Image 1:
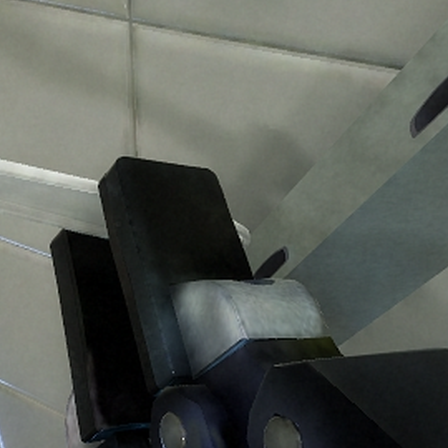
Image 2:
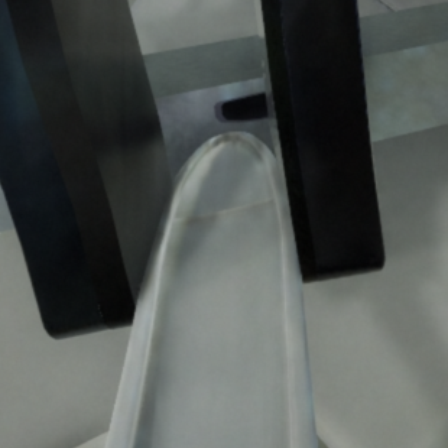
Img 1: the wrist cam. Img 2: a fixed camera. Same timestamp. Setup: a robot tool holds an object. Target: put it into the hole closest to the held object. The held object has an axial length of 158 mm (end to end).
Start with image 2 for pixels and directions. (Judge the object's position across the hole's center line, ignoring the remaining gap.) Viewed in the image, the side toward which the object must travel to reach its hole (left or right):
Right

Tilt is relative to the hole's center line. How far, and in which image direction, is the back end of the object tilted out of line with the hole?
5° to the left

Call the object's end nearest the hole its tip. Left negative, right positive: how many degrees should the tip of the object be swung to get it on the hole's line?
-5°

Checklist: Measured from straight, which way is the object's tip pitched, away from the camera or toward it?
The tip is pitched 5° away from the camera.

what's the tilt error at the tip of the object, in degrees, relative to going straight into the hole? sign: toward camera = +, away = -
-5°

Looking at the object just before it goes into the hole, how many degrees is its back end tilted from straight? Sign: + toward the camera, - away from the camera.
+5°
